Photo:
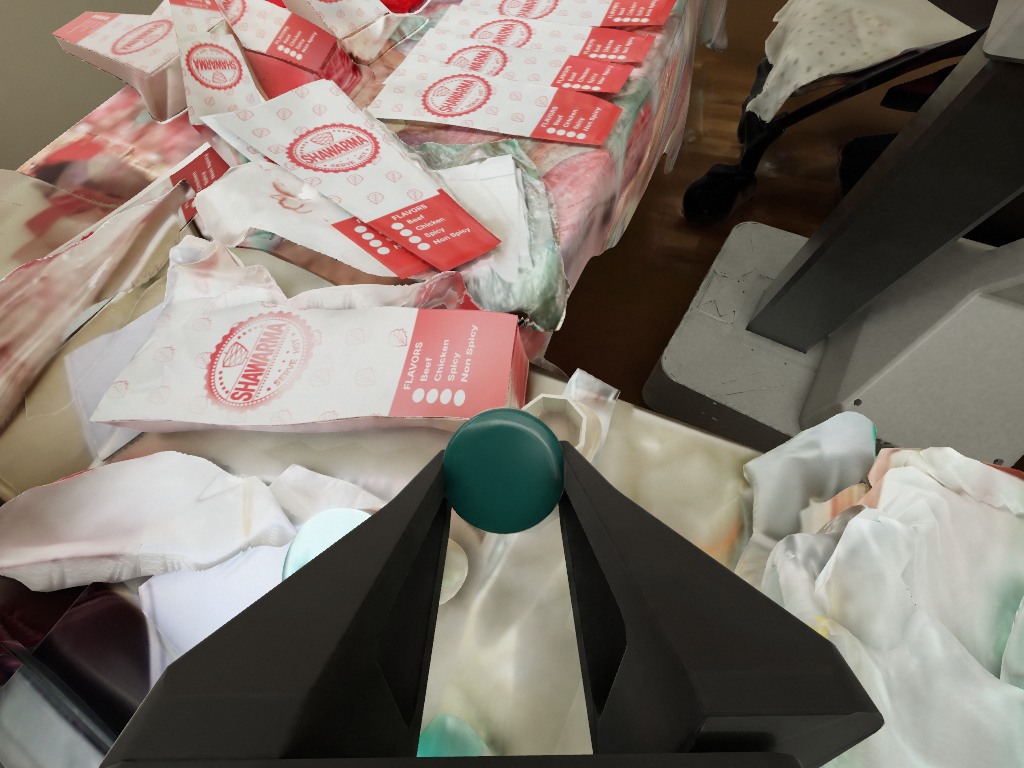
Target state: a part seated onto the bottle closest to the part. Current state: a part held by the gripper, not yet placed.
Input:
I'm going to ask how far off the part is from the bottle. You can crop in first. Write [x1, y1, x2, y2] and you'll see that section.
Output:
[350, 270, 660, 580]
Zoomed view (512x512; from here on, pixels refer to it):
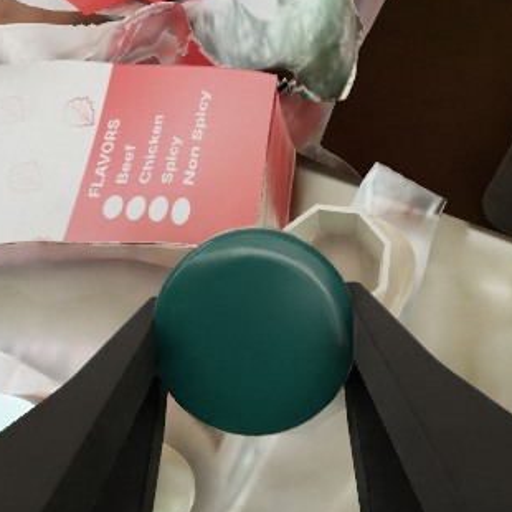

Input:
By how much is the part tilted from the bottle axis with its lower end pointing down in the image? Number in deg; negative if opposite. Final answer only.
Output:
-21.3

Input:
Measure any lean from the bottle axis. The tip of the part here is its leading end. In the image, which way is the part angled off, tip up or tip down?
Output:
Tip up

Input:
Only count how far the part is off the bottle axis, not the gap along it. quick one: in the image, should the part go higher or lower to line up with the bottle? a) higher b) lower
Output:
a

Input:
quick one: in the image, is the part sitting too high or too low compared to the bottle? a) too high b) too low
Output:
b

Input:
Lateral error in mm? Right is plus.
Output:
-16 mm

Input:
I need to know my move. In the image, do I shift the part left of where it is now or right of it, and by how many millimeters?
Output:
Right of it, 16 mm

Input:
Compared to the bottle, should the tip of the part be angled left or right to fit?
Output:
Right.
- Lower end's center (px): (254, 311)
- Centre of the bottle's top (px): (332, 258)
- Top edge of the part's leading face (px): (255, 225)
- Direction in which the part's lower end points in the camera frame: [-0.02, 0.03, 1.00]
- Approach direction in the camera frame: [0.11, 0.39, 0.91]
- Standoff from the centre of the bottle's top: 22 mm
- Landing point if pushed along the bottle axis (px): (267, 329)
